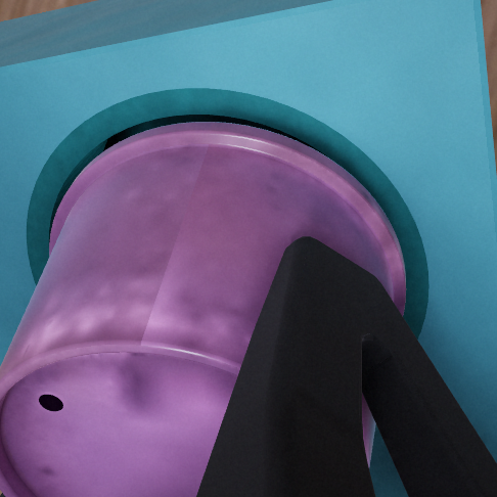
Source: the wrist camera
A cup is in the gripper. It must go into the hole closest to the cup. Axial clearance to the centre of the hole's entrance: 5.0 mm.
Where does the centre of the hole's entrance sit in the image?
[220, 283]

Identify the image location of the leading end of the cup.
[227, 278]

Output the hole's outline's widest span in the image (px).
362 px

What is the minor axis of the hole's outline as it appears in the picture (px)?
288 px

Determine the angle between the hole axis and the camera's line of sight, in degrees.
38°

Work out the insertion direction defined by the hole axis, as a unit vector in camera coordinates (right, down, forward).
[0.18, -0.52, 0.84]

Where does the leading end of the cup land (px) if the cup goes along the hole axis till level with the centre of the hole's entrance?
[233, 262]

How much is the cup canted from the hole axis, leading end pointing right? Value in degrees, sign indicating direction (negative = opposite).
-4

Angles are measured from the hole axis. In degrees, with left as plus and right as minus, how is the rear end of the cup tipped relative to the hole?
-4°

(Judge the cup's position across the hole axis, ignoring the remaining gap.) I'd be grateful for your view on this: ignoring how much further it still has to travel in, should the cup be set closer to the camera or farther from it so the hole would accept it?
farther

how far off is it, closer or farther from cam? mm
closer, 5.4 mm

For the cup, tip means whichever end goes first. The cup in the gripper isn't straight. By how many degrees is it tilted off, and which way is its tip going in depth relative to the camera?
3°, tip toward the camera

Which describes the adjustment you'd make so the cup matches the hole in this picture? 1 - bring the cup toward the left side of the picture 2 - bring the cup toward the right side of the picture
1
